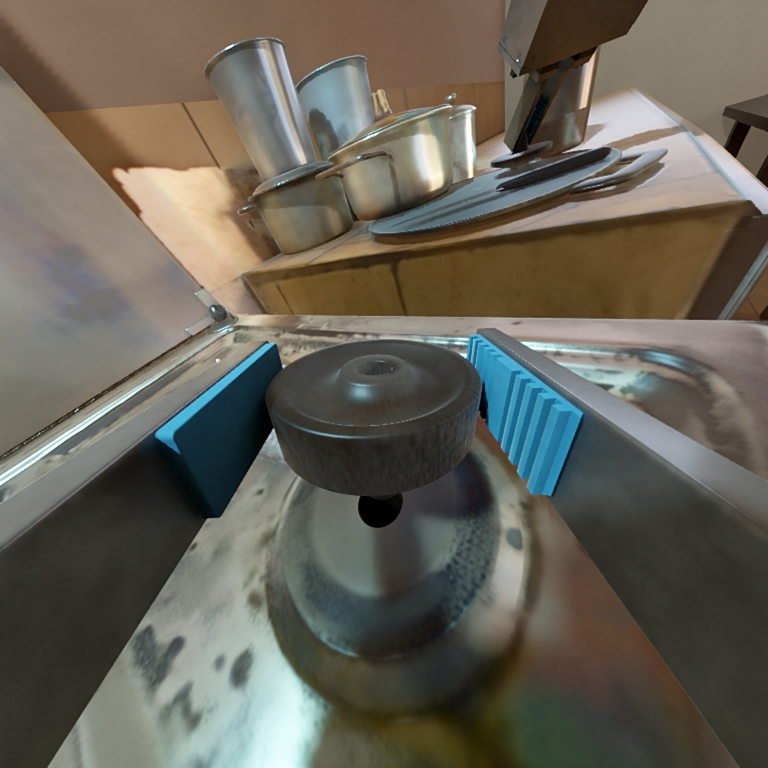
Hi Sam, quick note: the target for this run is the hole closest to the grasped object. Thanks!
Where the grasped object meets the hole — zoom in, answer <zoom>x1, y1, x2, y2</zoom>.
<zoom>240, 330, 470, 560</zoom>
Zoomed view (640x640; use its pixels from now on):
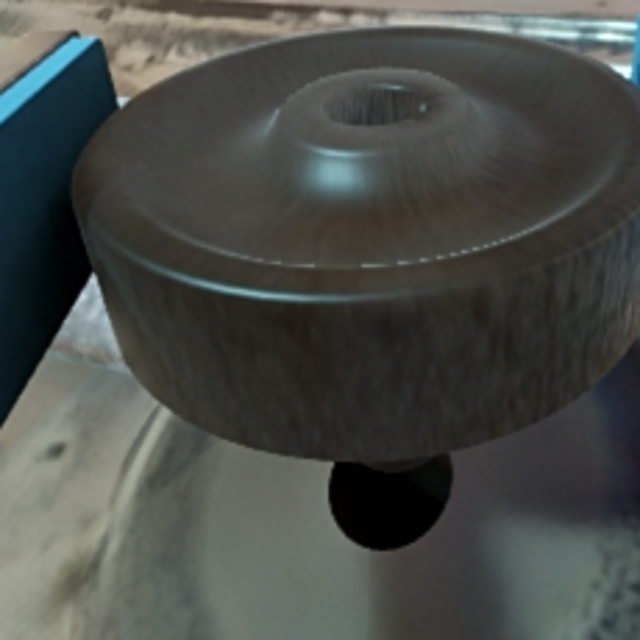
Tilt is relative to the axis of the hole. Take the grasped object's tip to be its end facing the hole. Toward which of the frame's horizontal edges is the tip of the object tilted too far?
Toward the bottom edge
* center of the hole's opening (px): (389, 478)
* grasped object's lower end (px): (396, 432)
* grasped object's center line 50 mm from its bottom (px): (373, 132)
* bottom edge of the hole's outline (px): (388, 551)
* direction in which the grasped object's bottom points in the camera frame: [0.05, 0.88, 0.47]
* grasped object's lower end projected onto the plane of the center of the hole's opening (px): (421, 472)
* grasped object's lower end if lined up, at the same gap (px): (361, 439)
